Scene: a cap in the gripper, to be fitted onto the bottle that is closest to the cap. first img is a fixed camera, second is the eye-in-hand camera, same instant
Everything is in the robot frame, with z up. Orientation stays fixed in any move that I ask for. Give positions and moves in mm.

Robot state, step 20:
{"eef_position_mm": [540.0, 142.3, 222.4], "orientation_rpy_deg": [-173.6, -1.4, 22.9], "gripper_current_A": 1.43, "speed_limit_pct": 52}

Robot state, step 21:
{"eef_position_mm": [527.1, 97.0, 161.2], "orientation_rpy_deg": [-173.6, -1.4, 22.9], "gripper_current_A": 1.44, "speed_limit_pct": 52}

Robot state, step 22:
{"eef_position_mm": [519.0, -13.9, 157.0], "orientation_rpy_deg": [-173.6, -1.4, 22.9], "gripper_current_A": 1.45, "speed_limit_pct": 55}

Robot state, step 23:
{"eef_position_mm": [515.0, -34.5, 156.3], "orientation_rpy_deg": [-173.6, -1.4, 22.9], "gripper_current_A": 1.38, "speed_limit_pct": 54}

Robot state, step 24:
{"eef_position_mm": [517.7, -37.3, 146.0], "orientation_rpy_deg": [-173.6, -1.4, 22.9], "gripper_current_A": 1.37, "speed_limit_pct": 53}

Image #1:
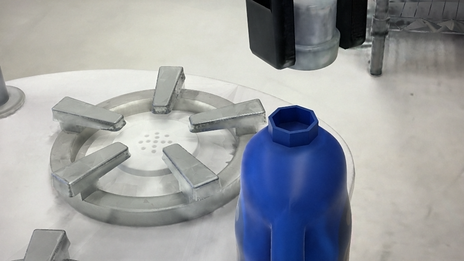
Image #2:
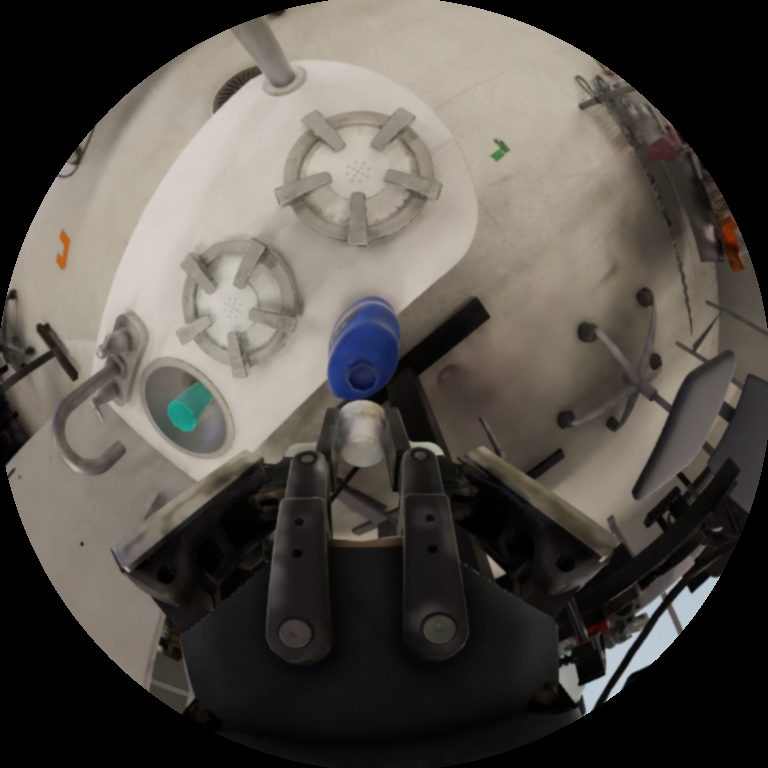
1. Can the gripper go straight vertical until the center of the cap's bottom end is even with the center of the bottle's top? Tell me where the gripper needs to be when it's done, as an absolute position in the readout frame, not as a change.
[517.7, -37.3, 113.9]
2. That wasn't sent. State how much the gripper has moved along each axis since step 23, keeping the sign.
[2.7, -2.8, -10.3]
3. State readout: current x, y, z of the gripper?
[517.7, -37.3, 146.0]
